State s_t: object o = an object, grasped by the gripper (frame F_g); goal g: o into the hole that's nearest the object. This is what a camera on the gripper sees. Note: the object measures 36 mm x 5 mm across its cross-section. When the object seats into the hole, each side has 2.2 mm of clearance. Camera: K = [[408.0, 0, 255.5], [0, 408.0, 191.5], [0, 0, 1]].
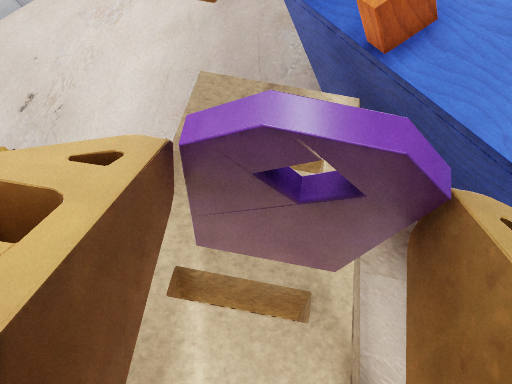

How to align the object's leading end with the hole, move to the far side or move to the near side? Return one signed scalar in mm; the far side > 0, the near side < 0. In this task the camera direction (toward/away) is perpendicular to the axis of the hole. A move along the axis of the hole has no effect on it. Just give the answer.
-5
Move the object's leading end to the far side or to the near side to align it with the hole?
Near side
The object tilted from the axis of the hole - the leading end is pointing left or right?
Left
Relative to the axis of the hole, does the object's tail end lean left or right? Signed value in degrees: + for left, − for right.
-3
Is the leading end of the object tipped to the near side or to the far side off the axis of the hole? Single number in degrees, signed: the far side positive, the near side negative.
14
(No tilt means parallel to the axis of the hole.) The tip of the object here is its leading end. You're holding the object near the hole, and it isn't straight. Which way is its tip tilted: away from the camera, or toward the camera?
away
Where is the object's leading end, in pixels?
(267,249)
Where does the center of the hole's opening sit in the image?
(240,293)
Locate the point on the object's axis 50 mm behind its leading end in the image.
(311,169)
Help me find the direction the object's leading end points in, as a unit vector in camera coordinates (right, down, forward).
[-0.10, 0.36, 0.93]
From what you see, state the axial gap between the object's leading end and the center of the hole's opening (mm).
19 mm
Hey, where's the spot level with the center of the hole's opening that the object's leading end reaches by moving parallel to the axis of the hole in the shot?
(261,279)
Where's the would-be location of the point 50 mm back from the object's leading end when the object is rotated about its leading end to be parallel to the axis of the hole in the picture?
(301,99)
